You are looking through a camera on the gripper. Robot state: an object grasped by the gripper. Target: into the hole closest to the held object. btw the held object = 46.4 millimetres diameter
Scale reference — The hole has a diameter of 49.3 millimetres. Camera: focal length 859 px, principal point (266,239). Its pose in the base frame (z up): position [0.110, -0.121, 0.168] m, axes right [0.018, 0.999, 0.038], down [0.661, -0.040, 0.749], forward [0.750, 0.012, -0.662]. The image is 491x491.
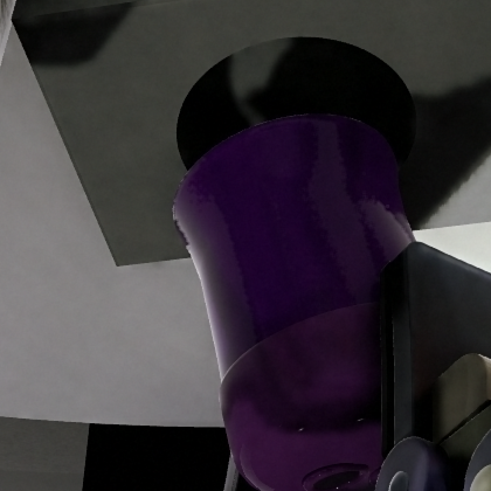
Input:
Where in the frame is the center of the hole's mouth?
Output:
(296,137)

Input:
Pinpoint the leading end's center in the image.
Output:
(284,189)

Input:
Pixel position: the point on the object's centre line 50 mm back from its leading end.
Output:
(355,415)

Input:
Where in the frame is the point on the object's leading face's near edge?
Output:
(280,114)

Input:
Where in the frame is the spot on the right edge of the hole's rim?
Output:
(416,126)

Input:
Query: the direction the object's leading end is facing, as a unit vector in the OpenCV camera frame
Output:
[-0.24, -0.81, 0.54]

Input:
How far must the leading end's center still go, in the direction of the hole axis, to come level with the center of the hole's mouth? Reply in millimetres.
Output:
9.4 mm

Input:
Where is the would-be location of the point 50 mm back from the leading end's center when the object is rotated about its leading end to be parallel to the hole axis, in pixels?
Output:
(299,404)

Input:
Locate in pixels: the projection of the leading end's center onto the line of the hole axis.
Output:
(299,168)

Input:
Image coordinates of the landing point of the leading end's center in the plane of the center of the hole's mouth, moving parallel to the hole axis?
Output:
(281,158)

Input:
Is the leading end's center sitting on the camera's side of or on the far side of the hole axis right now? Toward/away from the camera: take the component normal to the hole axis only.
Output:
Far side

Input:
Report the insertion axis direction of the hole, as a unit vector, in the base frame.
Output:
[0.00, 0.00, -1.00]

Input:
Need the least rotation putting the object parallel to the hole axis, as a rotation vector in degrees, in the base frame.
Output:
[11, -8, 0]

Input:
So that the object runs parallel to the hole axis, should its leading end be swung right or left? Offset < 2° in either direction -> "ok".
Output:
Right

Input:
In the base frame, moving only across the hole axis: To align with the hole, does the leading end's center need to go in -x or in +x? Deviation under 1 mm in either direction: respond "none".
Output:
-x

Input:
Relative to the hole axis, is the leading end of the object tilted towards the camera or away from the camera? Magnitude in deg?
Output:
Towards, 9°

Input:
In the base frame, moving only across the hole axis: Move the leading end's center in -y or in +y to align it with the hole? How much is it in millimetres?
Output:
+y, 3.1 mm

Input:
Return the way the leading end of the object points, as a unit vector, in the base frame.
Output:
[-0.14, -0.20, -0.97]

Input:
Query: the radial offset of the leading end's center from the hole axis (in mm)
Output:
6.6 mm
